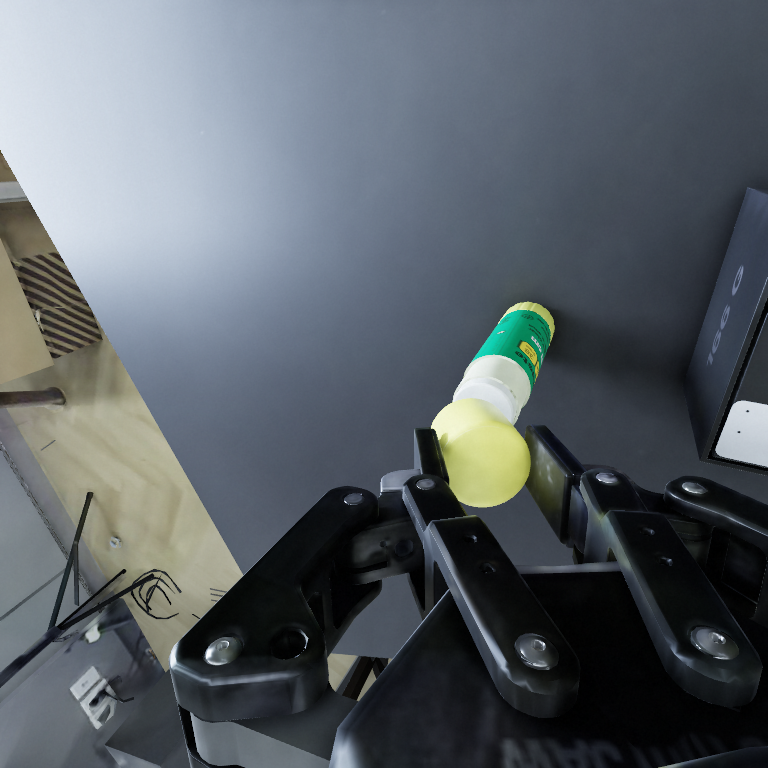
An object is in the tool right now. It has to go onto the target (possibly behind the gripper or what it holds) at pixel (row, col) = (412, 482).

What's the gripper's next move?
Tilt the object's rear end 18 degrees to the left and 21 degrees away from the viewer, pivoting on its leading end. Move the object 0.005 m toward the viewer. Then slide it straight on.
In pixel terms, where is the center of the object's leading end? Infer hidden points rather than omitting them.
(469, 436)
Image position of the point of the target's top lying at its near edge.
(495, 387)
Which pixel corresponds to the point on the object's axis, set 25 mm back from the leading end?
(482, 461)
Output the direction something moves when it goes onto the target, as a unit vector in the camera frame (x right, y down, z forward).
[0.40, -0.40, 0.82]
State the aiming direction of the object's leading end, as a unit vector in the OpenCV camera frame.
[-0.01, -0.23, 0.97]
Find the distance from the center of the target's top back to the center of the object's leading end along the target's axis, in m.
0.012 m
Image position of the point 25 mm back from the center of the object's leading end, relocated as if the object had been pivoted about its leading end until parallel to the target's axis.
(450, 472)
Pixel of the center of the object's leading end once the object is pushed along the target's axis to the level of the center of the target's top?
(477, 422)
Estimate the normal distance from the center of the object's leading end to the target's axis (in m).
0.005 m
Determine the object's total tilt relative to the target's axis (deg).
27 degrees
